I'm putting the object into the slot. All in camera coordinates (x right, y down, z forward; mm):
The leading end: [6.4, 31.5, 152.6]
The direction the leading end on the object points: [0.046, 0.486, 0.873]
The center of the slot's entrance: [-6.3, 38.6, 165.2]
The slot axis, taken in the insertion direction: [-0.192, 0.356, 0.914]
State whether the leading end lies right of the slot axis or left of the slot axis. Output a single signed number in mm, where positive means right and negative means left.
9.7
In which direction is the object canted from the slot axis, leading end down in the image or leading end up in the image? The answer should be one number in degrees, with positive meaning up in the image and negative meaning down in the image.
-7.8
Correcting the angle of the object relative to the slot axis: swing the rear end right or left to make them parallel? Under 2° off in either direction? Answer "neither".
Right
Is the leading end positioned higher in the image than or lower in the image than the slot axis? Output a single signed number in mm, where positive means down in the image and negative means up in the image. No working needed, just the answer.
-2.1
